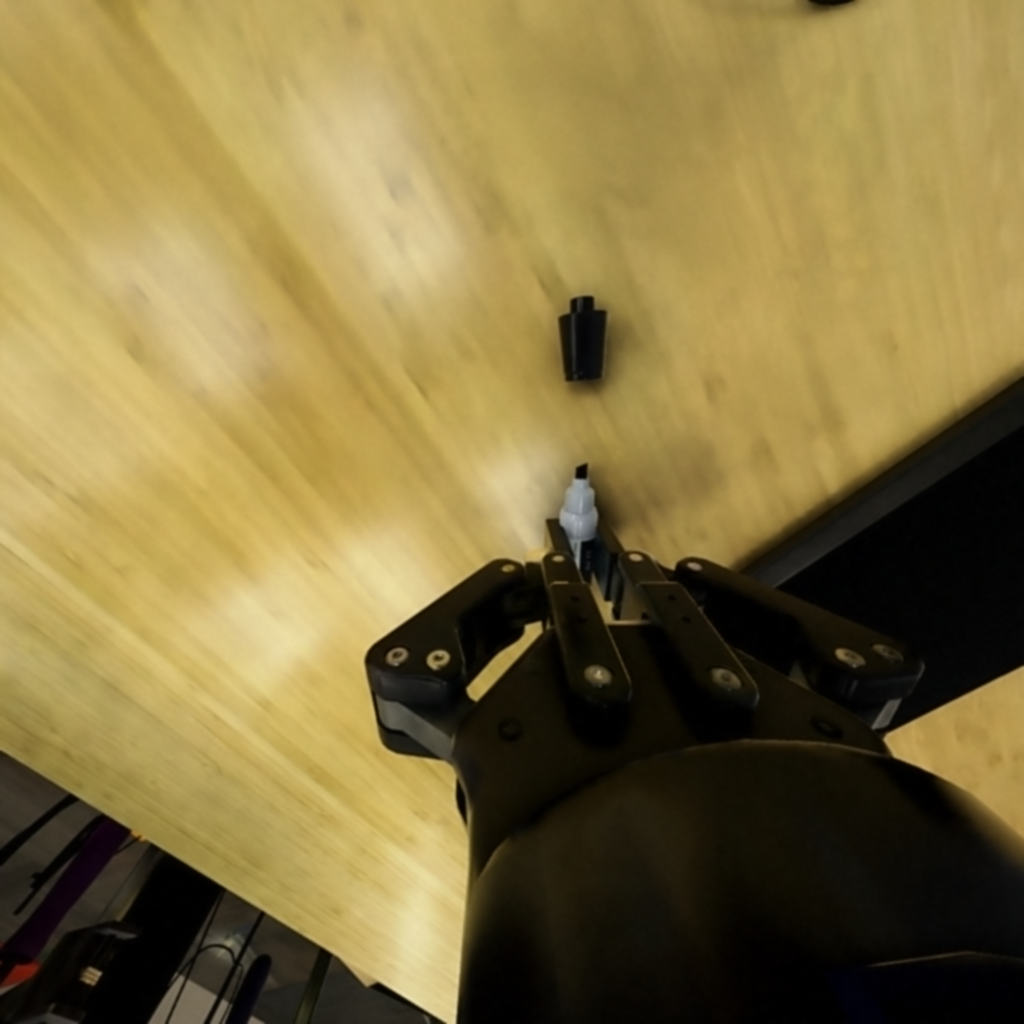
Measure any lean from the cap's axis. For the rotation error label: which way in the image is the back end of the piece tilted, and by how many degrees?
Left, 5.0°
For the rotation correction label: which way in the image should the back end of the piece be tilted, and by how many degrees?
Right, 5.0°
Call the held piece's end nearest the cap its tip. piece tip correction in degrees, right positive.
-5.0
